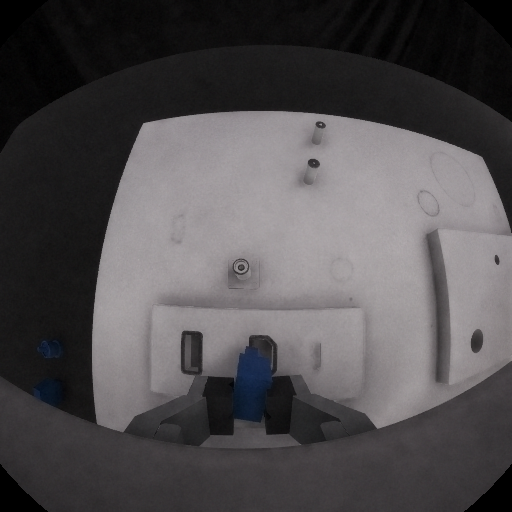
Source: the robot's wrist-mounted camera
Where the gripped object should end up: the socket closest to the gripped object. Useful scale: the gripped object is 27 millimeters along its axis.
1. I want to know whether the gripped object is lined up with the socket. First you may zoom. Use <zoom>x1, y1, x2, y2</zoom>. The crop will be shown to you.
<zoom>200, 330, 300, 430</zoom>
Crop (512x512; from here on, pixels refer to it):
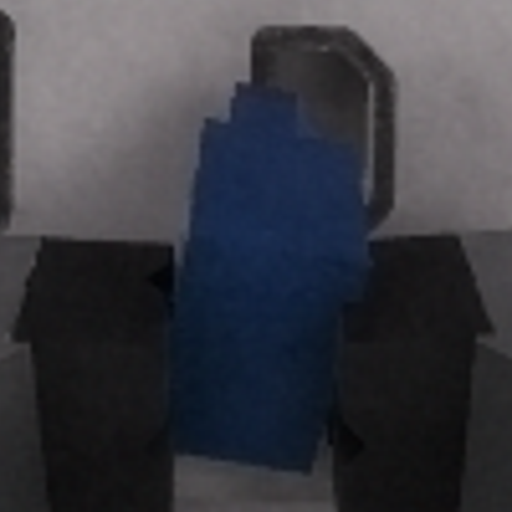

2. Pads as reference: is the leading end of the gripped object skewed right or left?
Right

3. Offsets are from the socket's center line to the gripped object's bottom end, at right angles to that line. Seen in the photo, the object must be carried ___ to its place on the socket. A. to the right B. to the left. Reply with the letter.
A

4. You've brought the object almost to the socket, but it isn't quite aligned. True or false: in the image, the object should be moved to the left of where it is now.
False

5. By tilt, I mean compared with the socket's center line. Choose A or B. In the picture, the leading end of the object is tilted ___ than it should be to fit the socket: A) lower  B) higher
B

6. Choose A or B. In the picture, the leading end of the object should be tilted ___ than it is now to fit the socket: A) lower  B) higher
A

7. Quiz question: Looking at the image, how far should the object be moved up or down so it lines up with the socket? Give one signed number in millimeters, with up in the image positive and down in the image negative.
+1.1 mm

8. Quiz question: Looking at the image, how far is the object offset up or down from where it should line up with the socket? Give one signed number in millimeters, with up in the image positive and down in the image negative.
-1.1 mm
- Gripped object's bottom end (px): [263, 173]
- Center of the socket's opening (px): [322, 142]
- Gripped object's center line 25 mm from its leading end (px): [244, 345]
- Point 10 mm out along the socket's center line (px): [323, 160]
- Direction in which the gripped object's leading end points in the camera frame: [0.04, -0.07, 1.00]

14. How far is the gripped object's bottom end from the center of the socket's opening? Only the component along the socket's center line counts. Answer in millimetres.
Hard to tell when looking along the axis: roughly 6 to 18 mm. A side view would help.
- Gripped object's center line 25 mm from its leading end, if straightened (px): [248, 237]
